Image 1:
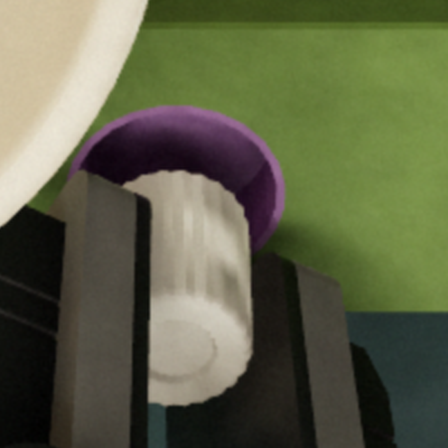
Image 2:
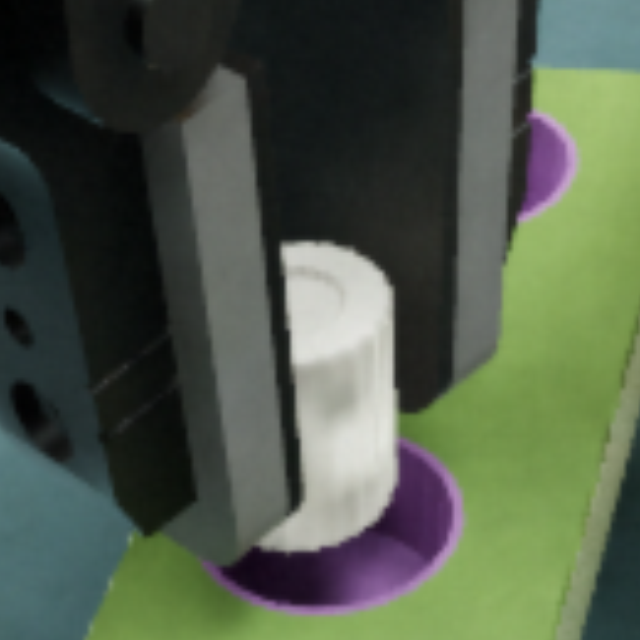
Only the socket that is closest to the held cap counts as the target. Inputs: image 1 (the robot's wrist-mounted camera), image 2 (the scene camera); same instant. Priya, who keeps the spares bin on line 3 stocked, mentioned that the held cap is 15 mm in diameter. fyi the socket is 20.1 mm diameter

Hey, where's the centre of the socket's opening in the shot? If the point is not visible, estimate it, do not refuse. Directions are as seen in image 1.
(175, 196)

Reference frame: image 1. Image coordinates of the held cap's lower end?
(172, 229)

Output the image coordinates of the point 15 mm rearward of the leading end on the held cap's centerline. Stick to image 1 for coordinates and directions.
(174, 331)

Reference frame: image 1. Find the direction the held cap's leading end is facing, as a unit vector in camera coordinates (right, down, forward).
[0.00, -0.55, 0.84]

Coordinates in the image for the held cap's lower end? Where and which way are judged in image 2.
(300, 486)

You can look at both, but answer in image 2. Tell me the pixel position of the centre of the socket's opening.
(325, 516)

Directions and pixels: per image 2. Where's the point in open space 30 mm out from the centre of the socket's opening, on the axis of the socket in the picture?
(320, 183)

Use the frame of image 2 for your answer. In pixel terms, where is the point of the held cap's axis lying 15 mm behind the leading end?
(294, 333)

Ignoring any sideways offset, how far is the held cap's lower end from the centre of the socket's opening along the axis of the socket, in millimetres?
3 mm

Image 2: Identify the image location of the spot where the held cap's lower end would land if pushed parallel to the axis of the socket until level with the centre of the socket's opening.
(300, 510)

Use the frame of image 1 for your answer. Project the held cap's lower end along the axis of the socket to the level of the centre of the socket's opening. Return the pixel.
(172, 213)

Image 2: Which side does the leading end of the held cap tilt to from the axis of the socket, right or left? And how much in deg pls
right, 0.4 deg

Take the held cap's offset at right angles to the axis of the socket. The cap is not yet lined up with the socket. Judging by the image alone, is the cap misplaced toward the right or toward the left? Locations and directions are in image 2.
Toward the left

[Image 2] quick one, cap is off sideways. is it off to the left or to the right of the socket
to the left

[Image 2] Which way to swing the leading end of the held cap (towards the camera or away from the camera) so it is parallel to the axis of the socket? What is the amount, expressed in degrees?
towards, 1.0 deg

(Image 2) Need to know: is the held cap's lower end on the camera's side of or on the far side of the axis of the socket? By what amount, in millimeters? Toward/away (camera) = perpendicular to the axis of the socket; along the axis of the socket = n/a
far side, 1 mm

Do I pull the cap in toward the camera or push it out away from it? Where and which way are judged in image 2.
Pull it in toward the camera, 1 mm.

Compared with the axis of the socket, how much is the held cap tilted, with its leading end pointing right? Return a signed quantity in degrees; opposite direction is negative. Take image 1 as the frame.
-1.1
